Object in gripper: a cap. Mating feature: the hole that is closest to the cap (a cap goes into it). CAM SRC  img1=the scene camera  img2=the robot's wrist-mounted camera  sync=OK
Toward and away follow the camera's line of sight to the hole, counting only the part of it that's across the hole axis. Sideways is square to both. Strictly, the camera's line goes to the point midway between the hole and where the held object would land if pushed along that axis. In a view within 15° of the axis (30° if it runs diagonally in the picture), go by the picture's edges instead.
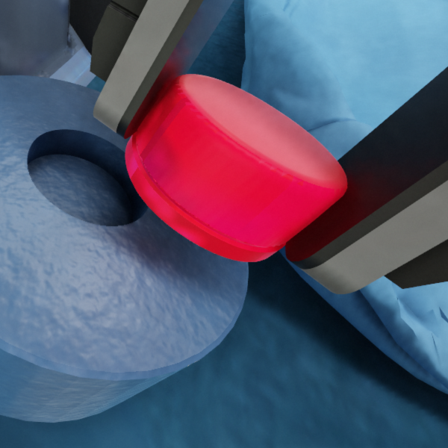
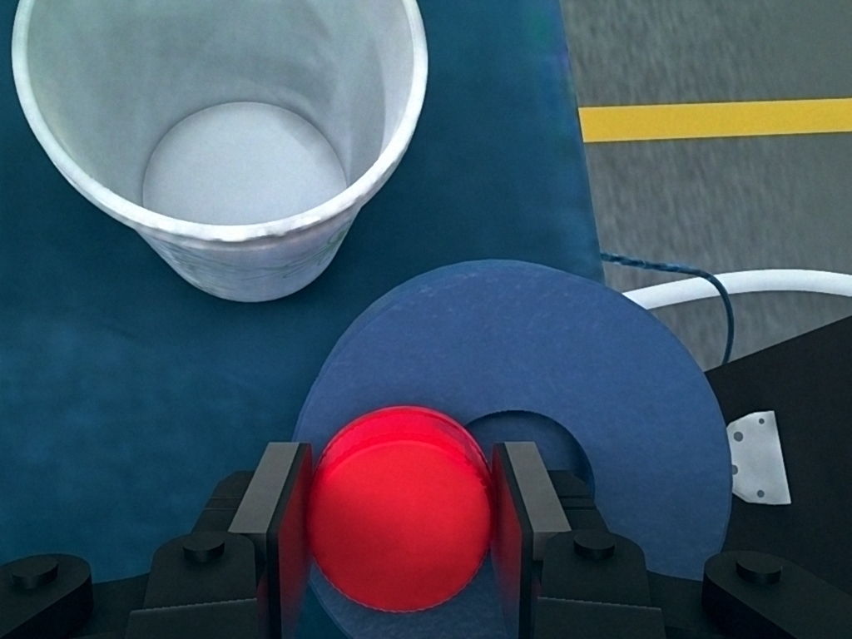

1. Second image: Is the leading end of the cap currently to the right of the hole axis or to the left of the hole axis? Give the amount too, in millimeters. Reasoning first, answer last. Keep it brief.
Leading end at (402, 492), hole at (511, 491)
Gap along the axis ≈ 17.5 mm
Pushed straight in, it lands at (402, 465)
Its miss has a component of 100.6 px left
Scale that way ≈ 5.11 px/mm
Offset = 100.6 / 5.11 = 19.7 mm
=> 19.7 mm left
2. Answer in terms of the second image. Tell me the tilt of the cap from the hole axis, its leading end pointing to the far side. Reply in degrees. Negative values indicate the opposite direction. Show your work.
If it were straight, the cap would be seen about 17° from end-on
It's seen about 20° from end-on
Its back end leans 20 - 17 = 3° to the far side, so its leading end points to the near side
=> -3
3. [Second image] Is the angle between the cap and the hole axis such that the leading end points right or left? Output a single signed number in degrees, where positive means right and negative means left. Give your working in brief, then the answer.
Leading end at (402, 492)
10 mm back along its center line: (402, 513)
If it were straight, that would be at (403, 510)
The difference has a component of 1.6 px left
At about 6.06 px/mm, that's 1.6 / 6.06 = 0.3 mm
Its back end leans asin(0.3 / 10) = 2° that way, so its leading end points right
=> 2
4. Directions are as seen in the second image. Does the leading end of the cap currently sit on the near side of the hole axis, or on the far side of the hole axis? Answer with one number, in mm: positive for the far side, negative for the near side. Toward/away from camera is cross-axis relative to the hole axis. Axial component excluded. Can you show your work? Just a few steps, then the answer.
The second image: leading end at (402, 492), hole at (511, 491)
The first image: leading end at (198, 187), hole at (91, 171)
Let g be the gap along the axis, d the offset away from the second image's camera, and s the offset to the right in the second image
s ≈ -19.7 mm
In the second image it looks -7.0 mm out along the axis: 0.31 g + 0.94 d + 0.16 s = -7.0
In the first image it looks 6.8 mm out along the axis: 0.77 g + 0.63 d + 0.03 s = 6.8
Solving: g = 17.7 mm, d = -9.9 mm
=> -9.9
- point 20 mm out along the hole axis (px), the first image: (125, 107)
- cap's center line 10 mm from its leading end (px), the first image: (233, 148)
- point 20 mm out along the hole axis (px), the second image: (525, 524)
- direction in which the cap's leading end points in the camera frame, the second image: [-0.01, -0.16, 0.99]
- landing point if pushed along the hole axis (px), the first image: (153, 239)
